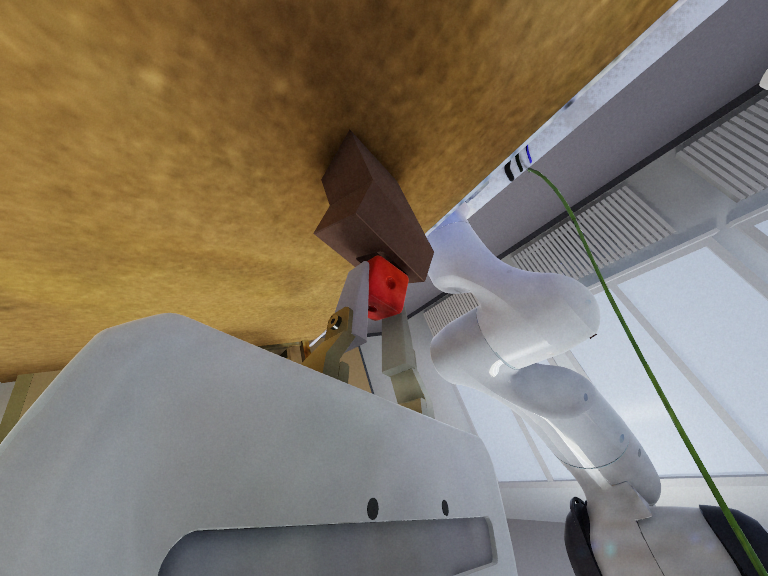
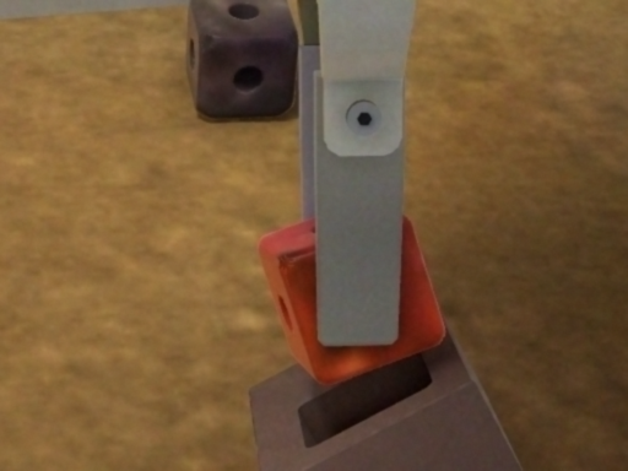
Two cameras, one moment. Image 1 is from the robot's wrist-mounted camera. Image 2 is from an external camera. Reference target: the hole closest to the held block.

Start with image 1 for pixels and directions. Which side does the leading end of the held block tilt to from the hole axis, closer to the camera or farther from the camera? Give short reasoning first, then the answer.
If it were straight, the held block would be seen about 63° from end-on
It's seen about 55° from end-on
Its rear end leans 63 - 55 = 8° closer to the camera, so its leading end points farther from the camera
Answer: Farther

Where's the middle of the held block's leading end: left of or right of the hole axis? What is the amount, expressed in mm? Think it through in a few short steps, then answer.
Leading end at (381, 272), hole at (381, 266)
Gap along the axis ≈ 8.2 mm
Pushed straight in, it lands at (384, 264)
Its miss has a component of 2.1 px right
Scale that way ≈ 1.21 px/mm
Offset = 2.1 / 1.21 = 1.7 mm
Answer: Right, 1.7 mm

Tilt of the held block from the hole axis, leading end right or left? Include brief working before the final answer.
Leading end at (381, 272)
30 mm back along its center line: (372, 304)
If it were straight, that would be at (367, 305)
The difference has a component of 3.6 px right
At about 1.35 px/mm, that's 3.6 / 1.35 = 2.7 mm
Its rear end leans asin(2.7 / 30) = 5° that way, so its leading end points left
Answer: Left

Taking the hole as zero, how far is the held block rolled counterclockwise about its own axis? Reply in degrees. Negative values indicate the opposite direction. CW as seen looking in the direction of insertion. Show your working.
Across its leading end, its midline runs from (365, 261) to (396, 282)
Matched to the hole, that would run from (367, 260) to (393, 283)
So it's rolled about 9° counterclockwise
Answer: 9

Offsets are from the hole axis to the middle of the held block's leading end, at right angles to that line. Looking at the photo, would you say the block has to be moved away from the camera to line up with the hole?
Yes

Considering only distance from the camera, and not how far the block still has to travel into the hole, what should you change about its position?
Move it farther from the camera
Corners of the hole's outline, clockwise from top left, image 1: (354, 258), (382, 250), (409, 276), (380, 279)
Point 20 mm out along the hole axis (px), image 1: (373, 287)
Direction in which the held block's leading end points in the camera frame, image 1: [0.22, -0.82, 0.53]
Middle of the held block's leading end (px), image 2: (370, 352)
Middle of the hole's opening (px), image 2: (363, 395)
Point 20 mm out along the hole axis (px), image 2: (325, 327)
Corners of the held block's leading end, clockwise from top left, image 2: (294, 361), (415, 316), (450, 343), (322, 391)
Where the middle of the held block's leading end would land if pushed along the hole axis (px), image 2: (385, 380)

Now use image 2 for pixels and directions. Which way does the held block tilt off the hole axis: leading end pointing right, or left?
Left

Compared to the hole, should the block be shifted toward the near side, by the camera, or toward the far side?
Toward the near side, 2.2 mm.

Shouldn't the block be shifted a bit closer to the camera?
Yes
